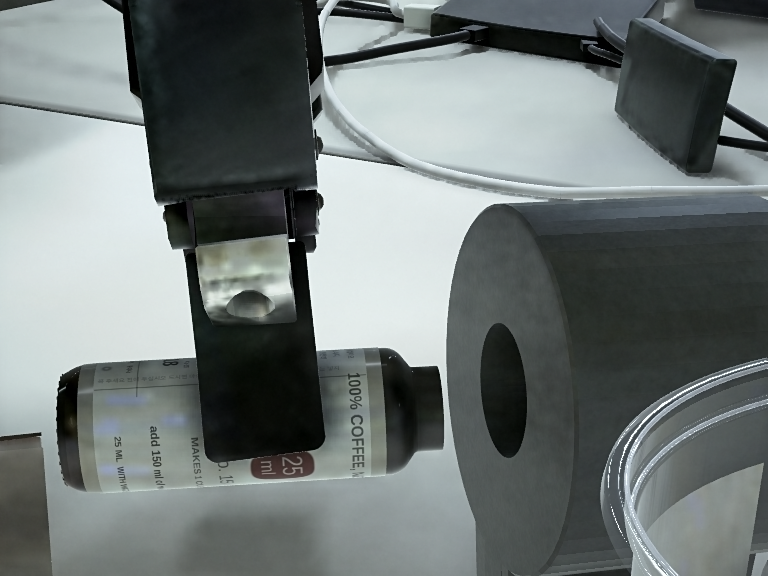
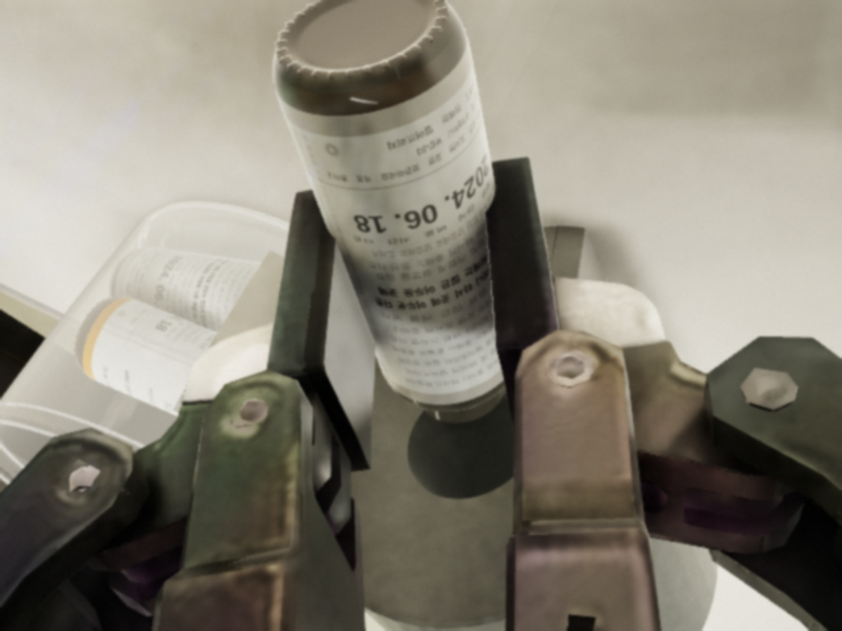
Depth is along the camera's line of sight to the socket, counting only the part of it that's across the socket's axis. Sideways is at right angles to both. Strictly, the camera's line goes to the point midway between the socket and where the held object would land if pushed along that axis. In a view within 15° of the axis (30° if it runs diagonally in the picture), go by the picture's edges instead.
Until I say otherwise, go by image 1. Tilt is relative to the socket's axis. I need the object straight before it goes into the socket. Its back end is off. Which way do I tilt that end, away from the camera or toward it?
Toward the camera.
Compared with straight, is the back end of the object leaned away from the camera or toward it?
Away from the camera
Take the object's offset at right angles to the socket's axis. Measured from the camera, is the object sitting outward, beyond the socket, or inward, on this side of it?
Outward
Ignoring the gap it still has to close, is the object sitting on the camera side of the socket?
No
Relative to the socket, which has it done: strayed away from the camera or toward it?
away
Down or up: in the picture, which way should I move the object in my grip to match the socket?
up
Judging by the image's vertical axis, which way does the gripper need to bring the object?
Up
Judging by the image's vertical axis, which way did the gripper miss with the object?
Down
